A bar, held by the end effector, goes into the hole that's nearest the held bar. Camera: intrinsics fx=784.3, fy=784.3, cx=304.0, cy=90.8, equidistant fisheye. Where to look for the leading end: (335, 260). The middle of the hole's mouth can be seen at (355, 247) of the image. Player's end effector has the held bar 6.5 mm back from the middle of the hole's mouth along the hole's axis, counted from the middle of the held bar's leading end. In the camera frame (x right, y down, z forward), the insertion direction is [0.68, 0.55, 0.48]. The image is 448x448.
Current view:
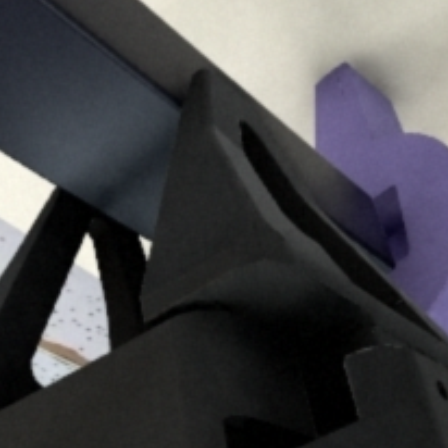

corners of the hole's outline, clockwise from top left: (308, 242), (395, 183), (410, 253), (314, 312)
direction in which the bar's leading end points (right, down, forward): [0.56, 0.51, 0.65]
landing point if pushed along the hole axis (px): (350, 270)
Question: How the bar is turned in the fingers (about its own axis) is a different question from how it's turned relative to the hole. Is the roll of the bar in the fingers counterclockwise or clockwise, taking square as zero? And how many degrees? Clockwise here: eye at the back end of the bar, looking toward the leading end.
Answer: 0 degrees
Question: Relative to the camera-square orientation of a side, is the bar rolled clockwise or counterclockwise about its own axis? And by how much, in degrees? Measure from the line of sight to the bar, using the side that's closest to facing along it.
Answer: 32 degrees clockwise
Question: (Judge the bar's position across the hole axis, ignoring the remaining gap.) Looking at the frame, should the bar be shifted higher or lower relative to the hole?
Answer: Higher
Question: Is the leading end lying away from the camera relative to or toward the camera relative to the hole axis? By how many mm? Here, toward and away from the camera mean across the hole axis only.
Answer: 3.9 mm toward
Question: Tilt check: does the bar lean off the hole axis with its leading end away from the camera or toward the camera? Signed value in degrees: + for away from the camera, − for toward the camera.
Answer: 13
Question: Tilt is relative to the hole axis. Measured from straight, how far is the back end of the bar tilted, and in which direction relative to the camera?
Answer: 13°, toward the camera
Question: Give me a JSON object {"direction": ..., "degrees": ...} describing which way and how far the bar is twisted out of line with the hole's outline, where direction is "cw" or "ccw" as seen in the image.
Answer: {"direction": "ccw", "degrees": 3}
